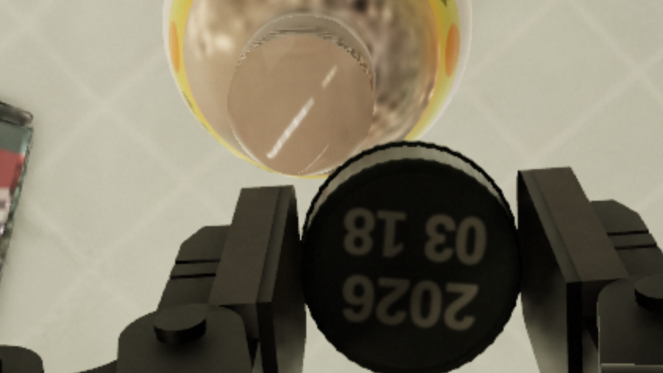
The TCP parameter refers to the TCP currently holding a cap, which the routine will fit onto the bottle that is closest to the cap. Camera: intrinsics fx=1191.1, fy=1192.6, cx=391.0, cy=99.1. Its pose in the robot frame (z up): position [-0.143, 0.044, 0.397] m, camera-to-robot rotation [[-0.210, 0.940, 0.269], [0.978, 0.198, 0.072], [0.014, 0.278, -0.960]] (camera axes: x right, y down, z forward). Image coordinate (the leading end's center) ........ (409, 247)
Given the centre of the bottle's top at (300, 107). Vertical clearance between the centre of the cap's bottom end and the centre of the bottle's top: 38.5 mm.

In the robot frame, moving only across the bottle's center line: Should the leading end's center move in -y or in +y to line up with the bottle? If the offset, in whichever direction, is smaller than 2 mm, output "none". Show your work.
Move right ≈ -18.0 mm, along [-0.15, 0.99, 0.00]
Move away from the camera ≈ -8.1 mm, along [0.99, 0.15, 0.00]
y: -18.0 × 0.99 + -8.1 × 0.15 = -19.0 mm
Final answer: -y

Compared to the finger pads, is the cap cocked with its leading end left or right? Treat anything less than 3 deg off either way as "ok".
ok

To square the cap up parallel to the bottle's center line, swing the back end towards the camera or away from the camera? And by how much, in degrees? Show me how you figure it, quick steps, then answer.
If it were straight, the cap would be seen about 23° from end-on
It's seen about 10° from end-on
Its back end leans 23 - 10 = 13° towards the camera, so its leading end points away from the camera
Final answer: 13 deg away

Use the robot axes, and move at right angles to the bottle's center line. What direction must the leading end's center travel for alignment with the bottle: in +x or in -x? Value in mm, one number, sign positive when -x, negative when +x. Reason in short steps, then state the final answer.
Move right ≈ -18.0 mm, along [-0.15, 0.99, 0.00]
Move away from the camera ≈ -8.1 mm, along [0.99, 0.15, 0.00]
x: -18.0 × -0.15 + -8.1 × 0.99 = -5.3 mm
Final answer: 5.3

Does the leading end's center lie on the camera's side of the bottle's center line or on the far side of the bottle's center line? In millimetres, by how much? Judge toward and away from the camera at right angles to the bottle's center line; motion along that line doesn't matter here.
8.1 mm to the far side

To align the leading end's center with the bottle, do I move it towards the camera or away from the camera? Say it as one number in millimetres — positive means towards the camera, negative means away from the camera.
8.1

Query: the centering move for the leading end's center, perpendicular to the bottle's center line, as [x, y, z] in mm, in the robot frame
[-5.4, -19.0, 0.0]

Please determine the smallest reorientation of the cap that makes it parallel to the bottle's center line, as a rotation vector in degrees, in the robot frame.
[-3, 13, 0]

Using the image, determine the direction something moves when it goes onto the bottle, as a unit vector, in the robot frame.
[0.00, 0.00, -1.00]

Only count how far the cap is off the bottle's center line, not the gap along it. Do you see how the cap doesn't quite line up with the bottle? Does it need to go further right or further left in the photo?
It needs to go further left.

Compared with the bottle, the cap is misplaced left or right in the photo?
Right
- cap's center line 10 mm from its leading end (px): (411, 260)
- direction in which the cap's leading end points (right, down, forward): [-0.01, -0.05, 1.00]
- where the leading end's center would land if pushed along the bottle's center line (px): (402, 158)
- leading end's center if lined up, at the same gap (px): (283, 186)
